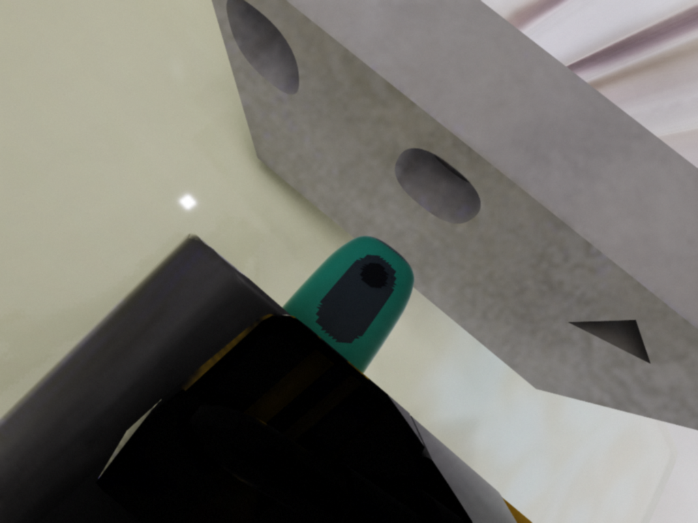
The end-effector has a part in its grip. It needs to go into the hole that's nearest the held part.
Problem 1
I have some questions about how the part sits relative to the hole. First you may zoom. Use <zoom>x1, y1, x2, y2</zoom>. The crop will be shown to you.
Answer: <zoom>270, 70, 560, 360</zoom>
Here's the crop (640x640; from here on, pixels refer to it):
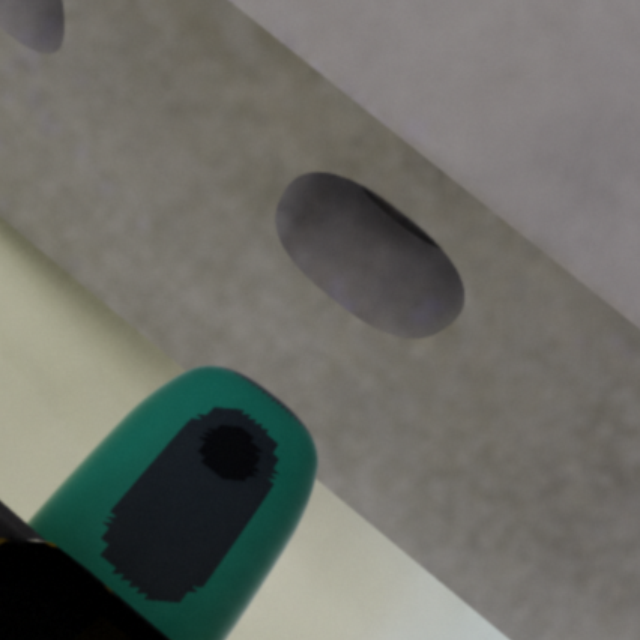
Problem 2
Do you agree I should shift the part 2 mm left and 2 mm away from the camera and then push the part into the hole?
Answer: No. That move goes the wrong way. Shift the part 2 mm left and 2 mm toward the camera. Then guide it straight in.
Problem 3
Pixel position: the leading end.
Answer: (265, 401)
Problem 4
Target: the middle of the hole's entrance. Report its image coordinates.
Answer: (362, 261)
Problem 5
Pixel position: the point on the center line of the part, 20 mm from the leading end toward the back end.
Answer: (181, 510)
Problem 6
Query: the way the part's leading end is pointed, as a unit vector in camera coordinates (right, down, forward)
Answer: [0.61, -0.74, 0.27]
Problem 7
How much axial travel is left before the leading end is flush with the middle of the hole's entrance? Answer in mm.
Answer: 26 mm
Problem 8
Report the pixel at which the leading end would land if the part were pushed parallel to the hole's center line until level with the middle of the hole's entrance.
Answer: (367, 276)
